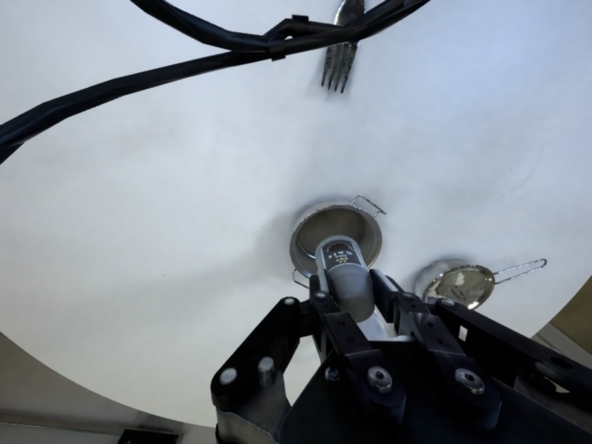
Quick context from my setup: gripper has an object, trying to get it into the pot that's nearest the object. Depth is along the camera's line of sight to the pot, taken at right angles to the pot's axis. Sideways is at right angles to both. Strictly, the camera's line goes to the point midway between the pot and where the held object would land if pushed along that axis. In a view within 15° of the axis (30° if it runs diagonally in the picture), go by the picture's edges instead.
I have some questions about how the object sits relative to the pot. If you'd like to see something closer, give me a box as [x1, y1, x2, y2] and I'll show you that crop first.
[230, 160, 410, 340]
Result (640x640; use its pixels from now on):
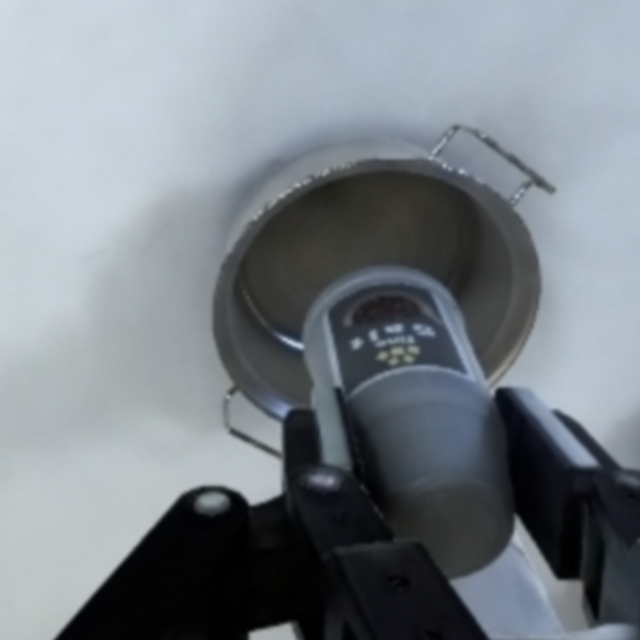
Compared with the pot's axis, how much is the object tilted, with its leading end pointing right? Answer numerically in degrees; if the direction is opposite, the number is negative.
+2
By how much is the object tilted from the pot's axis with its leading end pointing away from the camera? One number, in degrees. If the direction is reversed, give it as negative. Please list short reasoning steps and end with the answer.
If it were straight, the object would be seen about 38° from end-on
It's seen about 33° from end-on
Its rear end leans 38 - 33 = 5° closer to the camera, so its leading end points farther from the camera
So: +5
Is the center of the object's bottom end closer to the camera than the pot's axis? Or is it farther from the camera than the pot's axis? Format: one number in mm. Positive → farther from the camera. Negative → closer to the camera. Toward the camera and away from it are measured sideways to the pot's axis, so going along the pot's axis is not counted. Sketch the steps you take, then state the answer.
Leading end at (381, 335), pot at (376, 313)
Gap along the axis ≈ 17.1 mm
Pushed straight in, it lands at (367, 302)
Its miss has a component of 13.4 px closer to the camera
Scale that way ≈ 2.71 px/mm
Offset = 13.4 / 2.71 = 4.9 mm
So: -4.9
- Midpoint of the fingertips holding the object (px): (413, 424)
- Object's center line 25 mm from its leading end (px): (398, 388)
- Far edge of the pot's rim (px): (422, 426)
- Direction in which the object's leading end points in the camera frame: [0.02, -0.38, 0.93]
